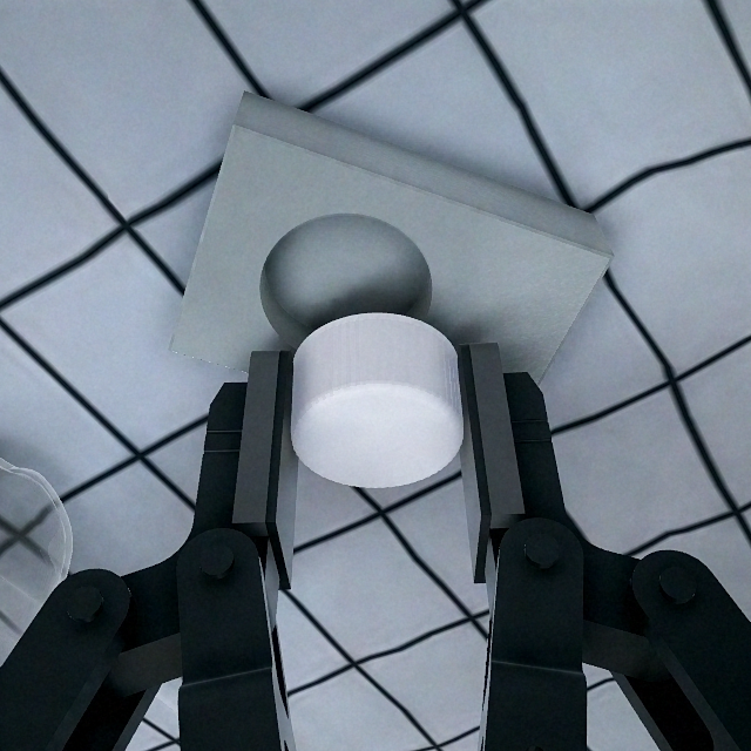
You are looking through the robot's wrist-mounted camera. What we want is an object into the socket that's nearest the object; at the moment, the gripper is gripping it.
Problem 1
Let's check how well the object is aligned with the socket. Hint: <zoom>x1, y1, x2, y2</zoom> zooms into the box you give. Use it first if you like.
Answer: <zoom>140, 150, 520, 530</zoom>
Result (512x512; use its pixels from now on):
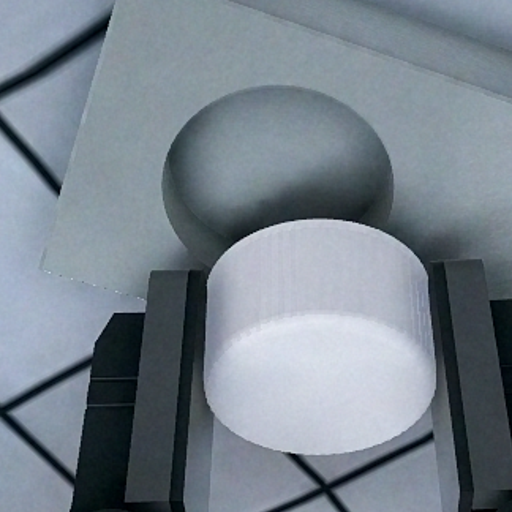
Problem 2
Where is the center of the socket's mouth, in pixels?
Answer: [278, 191]
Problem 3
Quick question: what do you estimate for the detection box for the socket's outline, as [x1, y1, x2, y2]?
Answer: [161, 85, 393, 286]
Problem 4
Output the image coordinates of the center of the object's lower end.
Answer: [318, 296]
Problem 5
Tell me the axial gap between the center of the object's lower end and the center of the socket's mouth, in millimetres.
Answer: 7.3 mm
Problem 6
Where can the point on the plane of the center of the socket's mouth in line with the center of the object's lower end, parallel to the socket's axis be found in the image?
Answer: [317, 267]
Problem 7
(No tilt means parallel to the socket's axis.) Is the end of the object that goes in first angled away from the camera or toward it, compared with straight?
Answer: toward
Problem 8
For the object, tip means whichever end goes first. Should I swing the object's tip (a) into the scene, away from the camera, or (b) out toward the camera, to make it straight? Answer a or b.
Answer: a
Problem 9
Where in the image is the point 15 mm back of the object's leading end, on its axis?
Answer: [319, 382]
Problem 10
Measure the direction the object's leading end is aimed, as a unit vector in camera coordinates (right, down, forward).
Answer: [-0.02, -0.76, 0.65]
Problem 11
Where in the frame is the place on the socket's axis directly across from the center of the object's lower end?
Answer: [277, 219]
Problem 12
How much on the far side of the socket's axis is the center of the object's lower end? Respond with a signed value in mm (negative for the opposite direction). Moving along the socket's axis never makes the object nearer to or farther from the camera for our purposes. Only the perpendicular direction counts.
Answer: 12.7
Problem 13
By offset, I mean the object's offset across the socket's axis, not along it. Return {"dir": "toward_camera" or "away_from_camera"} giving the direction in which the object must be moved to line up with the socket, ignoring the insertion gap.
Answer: {"dir": "toward_camera"}
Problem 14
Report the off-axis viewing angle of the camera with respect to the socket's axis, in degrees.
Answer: 29.9 degrees
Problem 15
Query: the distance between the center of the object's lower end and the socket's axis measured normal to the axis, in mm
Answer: 13.8 mm
